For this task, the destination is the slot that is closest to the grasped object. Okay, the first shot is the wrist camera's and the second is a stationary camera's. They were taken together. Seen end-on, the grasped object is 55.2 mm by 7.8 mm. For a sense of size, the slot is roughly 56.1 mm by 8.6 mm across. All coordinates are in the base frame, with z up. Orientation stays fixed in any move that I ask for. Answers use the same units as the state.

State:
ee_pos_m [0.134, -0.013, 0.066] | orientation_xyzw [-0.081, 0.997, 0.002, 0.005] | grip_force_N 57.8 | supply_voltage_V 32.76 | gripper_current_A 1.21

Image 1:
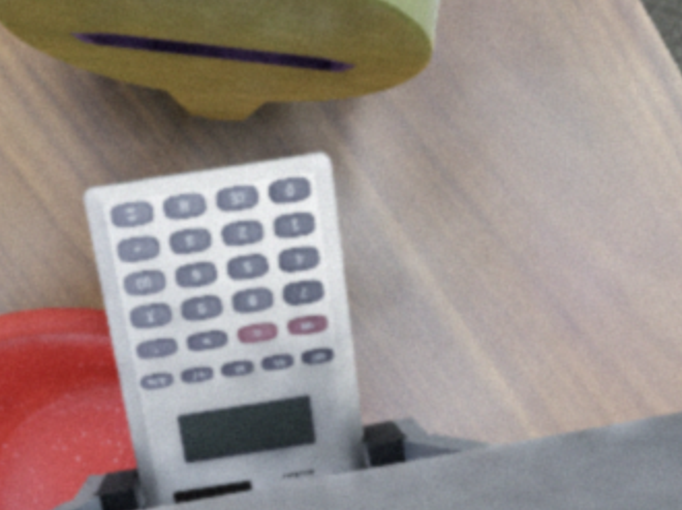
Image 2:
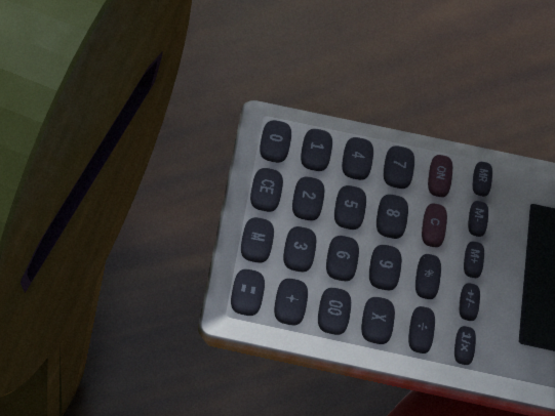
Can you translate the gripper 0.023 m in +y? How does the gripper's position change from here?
[0.000, 0.023, 0.000]
